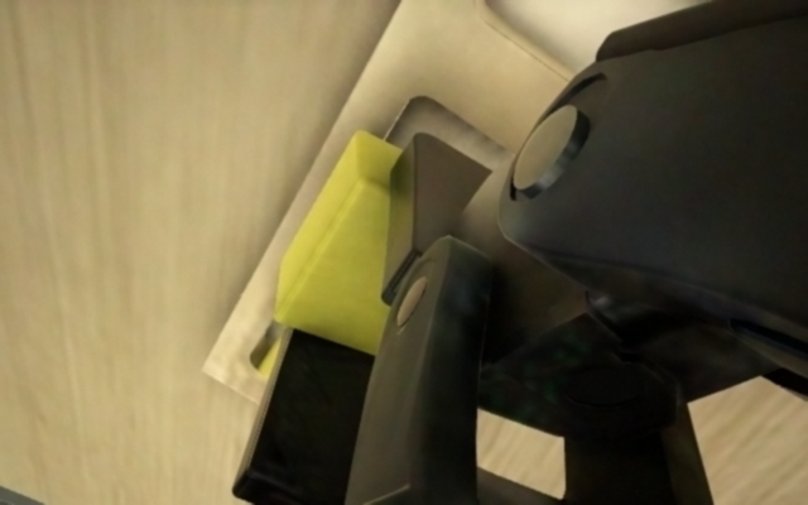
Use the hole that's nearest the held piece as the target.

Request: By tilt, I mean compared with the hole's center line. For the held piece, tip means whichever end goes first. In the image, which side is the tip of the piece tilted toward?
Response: Left
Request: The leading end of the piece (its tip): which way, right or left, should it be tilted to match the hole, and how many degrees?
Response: Right, 19°
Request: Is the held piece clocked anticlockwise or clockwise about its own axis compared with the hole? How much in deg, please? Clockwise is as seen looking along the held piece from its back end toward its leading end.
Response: 0 degrees
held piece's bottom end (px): (392, 231)
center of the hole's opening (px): (445, 215)
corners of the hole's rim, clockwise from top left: (415, 86), (583, 201), (470, 320), (327, 227)
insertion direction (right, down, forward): [0.24, -0.52, 0.82]
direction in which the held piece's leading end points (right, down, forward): [-0.09, -0.60, 0.80]
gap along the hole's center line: 9 mm
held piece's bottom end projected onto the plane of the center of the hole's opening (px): (403, 208)
